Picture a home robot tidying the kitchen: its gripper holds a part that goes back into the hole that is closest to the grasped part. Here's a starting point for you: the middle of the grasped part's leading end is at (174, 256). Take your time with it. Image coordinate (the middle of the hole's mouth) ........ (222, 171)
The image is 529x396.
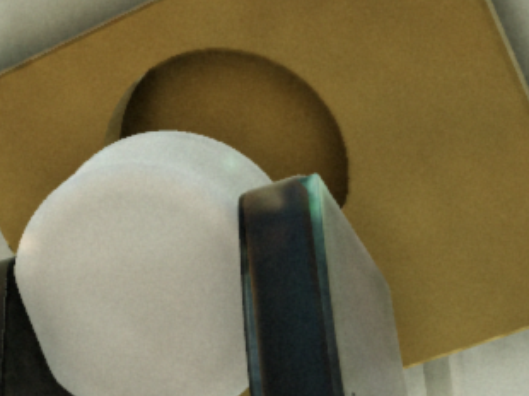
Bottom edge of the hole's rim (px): (220, 287)
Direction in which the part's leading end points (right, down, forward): [0.24, -0.24, 0.94]
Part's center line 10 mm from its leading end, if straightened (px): (148, 296)
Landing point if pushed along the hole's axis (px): (227, 174)

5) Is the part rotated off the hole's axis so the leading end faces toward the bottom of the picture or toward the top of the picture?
Down

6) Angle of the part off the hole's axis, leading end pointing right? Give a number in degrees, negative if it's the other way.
0

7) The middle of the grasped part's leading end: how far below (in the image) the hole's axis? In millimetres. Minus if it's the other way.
0.3
